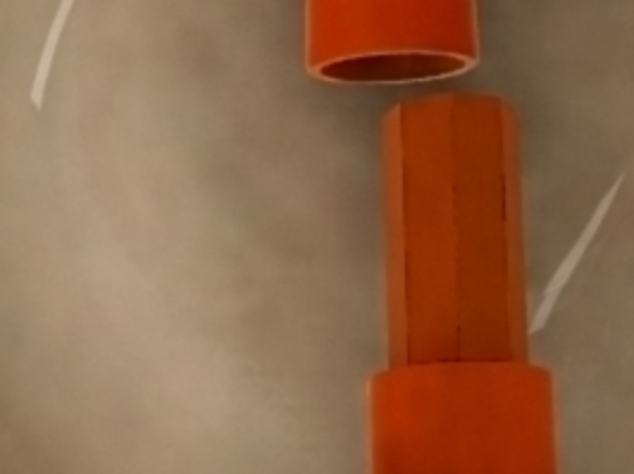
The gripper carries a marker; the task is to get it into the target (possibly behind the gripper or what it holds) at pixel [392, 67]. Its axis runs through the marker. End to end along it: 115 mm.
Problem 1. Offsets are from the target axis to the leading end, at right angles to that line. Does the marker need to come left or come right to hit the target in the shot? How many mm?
Left, 5.6 mm
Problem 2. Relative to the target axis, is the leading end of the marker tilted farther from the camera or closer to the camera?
farther
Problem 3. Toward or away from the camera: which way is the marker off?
Toward the camera
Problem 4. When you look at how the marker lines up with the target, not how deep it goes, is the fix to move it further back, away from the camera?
Yes
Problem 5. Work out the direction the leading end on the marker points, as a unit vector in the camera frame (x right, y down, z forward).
[0.00, -0.98, 0.22]
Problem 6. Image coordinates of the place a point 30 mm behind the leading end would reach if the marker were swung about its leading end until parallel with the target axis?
(460, 413)
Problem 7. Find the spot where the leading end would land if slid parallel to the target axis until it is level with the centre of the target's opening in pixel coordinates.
(447, 58)
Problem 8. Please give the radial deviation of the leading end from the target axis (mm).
6.4 mm
